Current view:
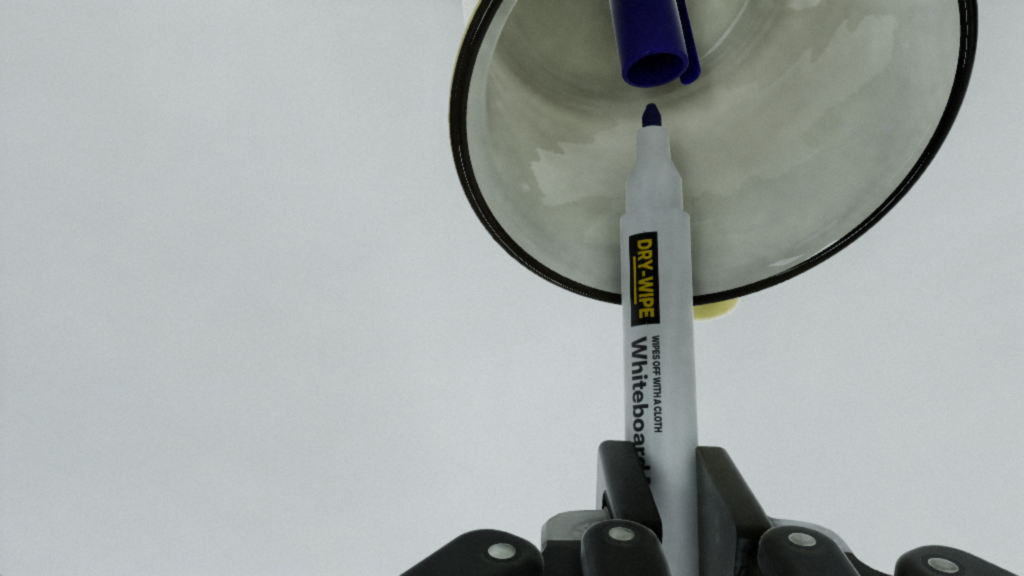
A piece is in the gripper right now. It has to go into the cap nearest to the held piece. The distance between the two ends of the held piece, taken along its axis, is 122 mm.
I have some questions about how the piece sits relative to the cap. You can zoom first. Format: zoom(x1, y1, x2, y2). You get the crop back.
zoom(510, 0, 730, 220)
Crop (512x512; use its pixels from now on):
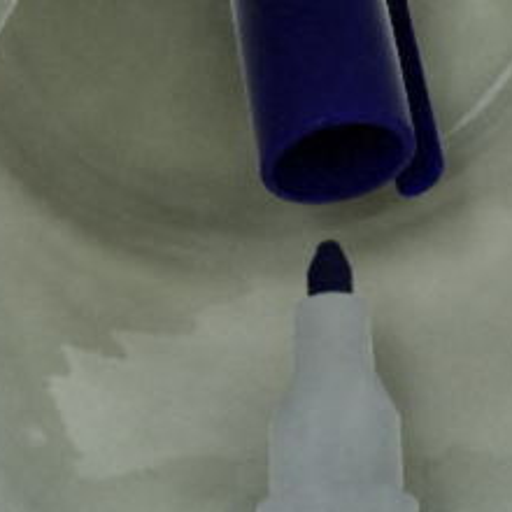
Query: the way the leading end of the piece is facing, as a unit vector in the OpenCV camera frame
[0.02, -0.96, 0.28]
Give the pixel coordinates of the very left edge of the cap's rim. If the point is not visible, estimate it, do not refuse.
(272, 177)
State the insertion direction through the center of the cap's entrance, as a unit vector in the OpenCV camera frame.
[-0.11, -0.94, 0.32]
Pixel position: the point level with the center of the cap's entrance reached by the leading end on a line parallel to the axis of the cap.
(315, 167)
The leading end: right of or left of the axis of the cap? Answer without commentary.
Left
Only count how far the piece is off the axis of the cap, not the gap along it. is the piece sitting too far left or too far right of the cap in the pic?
too far left
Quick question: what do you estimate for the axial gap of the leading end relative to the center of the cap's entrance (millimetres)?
8.4 mm
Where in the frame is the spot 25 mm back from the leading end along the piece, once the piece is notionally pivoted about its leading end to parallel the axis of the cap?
(370, 470)
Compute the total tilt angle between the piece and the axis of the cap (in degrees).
7.6°
